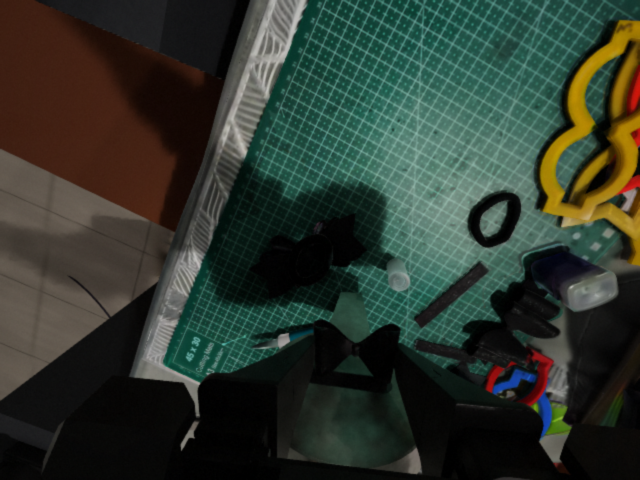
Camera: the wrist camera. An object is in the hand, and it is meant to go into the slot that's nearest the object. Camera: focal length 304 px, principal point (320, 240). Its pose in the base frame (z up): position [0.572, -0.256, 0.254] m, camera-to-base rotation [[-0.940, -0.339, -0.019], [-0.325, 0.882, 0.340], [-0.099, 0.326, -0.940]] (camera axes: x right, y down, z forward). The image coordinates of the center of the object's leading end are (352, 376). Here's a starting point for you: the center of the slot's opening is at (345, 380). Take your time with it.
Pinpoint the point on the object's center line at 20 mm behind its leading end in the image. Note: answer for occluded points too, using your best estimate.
(355, 346)
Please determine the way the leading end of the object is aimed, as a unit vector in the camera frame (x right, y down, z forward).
[-0.04, 0.96, 0.27]
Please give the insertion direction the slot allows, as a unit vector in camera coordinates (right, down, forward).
[-0.03, 0.94, 0.33]
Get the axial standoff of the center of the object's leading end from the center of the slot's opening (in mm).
3
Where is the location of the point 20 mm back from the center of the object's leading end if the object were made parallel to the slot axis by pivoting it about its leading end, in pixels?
(354, 348)
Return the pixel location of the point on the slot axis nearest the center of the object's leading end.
(345, 376)
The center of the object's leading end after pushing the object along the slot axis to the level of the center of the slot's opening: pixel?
(352, 380)
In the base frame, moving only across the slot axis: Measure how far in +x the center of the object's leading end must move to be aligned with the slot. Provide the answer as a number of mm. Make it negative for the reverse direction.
4
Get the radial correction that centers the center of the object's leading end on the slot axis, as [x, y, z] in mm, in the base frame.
[3.8, 1.2, 0.6]
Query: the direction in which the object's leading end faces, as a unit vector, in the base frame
[-0.29, 0.95, 0.07]
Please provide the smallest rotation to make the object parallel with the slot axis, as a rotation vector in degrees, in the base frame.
[-4, -1, 0]
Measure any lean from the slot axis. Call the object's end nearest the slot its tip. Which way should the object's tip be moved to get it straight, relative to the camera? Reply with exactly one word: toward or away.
away
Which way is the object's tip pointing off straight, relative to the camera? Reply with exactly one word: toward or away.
toward
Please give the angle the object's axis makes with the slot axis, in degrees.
4
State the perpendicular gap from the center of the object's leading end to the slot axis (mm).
4
